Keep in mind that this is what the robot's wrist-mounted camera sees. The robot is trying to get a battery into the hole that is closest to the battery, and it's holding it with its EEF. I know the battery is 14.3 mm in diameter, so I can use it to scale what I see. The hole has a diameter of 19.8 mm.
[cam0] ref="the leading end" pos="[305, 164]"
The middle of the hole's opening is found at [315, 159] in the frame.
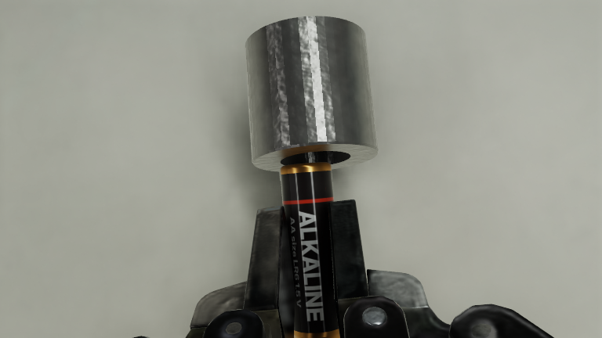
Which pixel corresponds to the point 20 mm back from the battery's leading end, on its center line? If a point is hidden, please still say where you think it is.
[311, 237]
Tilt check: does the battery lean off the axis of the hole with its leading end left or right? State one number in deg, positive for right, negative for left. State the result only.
0
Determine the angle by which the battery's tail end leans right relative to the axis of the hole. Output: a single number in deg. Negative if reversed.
0
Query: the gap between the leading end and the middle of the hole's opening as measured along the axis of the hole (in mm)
1.4
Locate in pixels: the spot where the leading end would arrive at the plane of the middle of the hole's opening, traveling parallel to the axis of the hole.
[304, 159]
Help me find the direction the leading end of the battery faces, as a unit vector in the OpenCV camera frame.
[-0.08, -1.00, 0.03]
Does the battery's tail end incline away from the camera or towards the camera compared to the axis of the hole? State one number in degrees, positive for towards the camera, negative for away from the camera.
-10
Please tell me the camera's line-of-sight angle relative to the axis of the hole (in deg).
78
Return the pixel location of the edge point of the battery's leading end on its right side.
[331, 161]
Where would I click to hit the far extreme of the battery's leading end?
[305, 164]
